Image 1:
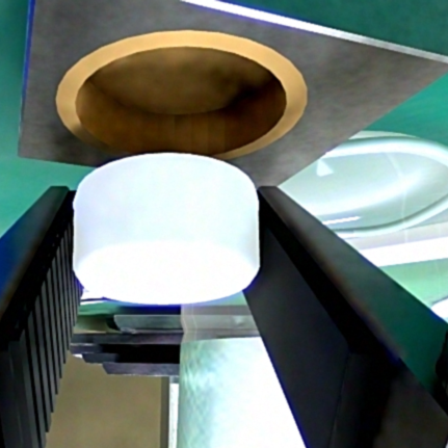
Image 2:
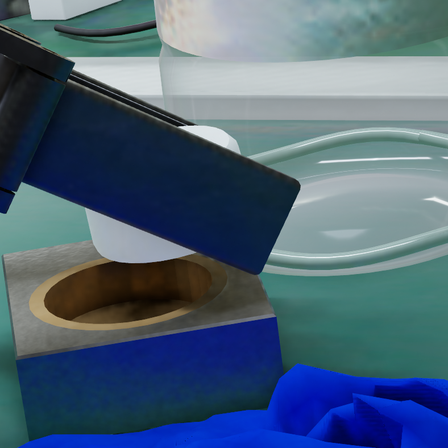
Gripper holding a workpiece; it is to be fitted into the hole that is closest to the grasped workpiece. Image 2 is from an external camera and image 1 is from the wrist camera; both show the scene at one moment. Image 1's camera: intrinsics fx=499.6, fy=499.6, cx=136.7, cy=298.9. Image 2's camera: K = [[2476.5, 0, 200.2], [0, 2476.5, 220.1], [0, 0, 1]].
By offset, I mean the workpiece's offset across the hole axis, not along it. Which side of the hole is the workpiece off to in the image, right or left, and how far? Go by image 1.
Left, 2.4 mm
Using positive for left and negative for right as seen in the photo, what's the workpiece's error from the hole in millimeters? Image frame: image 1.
+2.4 mm
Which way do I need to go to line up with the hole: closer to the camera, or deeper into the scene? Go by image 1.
Closer to the camera.
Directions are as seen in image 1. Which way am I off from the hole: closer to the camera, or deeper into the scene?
Deeper into the scene.
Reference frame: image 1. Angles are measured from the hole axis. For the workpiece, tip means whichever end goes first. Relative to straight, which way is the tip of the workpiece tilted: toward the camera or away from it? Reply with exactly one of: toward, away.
away
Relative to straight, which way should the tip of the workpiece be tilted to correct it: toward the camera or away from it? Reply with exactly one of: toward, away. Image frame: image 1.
toward
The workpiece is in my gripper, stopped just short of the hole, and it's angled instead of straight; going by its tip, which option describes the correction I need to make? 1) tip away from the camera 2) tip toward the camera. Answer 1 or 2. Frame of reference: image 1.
2
